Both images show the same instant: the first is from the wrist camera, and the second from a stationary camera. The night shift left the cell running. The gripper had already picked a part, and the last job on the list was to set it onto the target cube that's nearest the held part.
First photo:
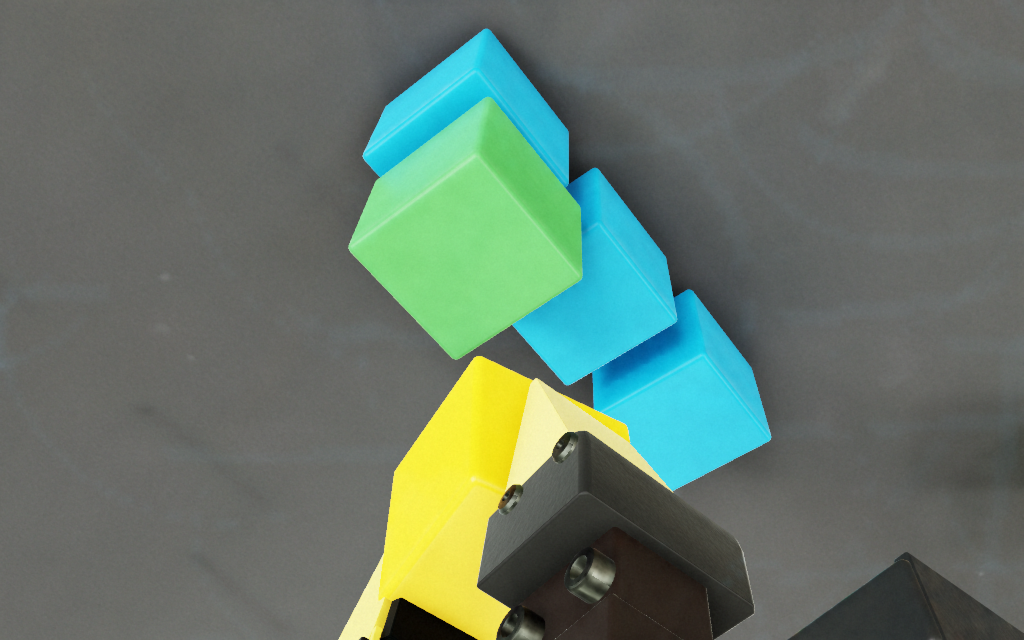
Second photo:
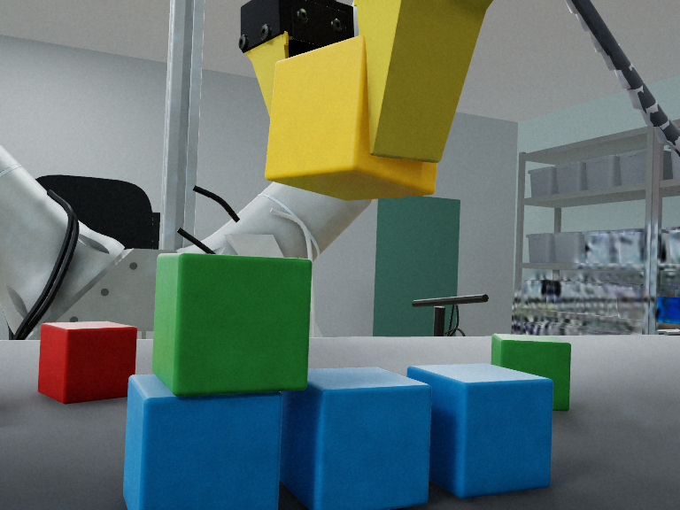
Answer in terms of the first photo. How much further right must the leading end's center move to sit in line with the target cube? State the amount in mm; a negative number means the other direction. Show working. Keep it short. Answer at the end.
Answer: Leading end at (509, 447), target cube at (582, 309)
Gap along the axis ≈ 47.7 mm
Pushed straight on, it lands at (520, 307)
Its miss has a component of 61.8 px left
Scale that way ≈ 4.67 px/mm
Offset = 61.8 / 4.67 = 13.2 mm
Answer: 13.2

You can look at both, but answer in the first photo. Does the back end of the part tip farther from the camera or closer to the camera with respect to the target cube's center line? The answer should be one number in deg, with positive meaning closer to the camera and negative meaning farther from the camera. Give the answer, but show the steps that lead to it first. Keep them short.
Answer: Leading end at (509, 447)
10 mm back along its center line: (509, 487)
If it were straight, that would be at (506, 486)
The difference has a component of 1.6 px farther from the camera
At about 4.65 px/mm, that's 1.6 / 4.65 = 0.3 mm
Its back end leans asin(0.3 / 10) = 2° that way, so its leading end points closer to the camera
Answer: -2

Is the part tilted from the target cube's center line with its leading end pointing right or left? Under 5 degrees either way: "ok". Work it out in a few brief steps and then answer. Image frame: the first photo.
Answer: Leading end at (509, 447)
10 mm back along its center line: (509, 487)
If it were straight, that would be at (506, 486)
The difference has a component of 3.7 px right
At about 6.08 px/mm, that's 3.7 / 6.08 = 0.6 mm
Its back end leans asin(0.6 / 10) = 3° that way, so its leading end points left
Answer: ok

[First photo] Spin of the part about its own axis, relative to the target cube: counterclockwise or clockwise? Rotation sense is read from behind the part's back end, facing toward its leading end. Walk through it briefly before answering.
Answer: Across its leading end, its midline runs from (432, 413) to (581, 480)
Matched to the target cube, that would run from (454, 393) to (560, 497)
So it's rolled about 22° counterclockwise
Answer: Counterclockwise
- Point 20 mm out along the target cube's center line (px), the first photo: (583, 361)
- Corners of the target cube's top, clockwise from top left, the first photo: (483, 295), (599, 219), (680, 322), (566, 389)
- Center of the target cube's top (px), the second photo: (353, 376)
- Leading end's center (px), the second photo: (349, 187)
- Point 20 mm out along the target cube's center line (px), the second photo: (356, 300)
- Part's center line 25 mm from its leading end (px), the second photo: (358, 87)
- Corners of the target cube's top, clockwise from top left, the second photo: (279, 369), (377, 366), (434, 385), (322, 390)
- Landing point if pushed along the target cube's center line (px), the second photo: (342, 385)
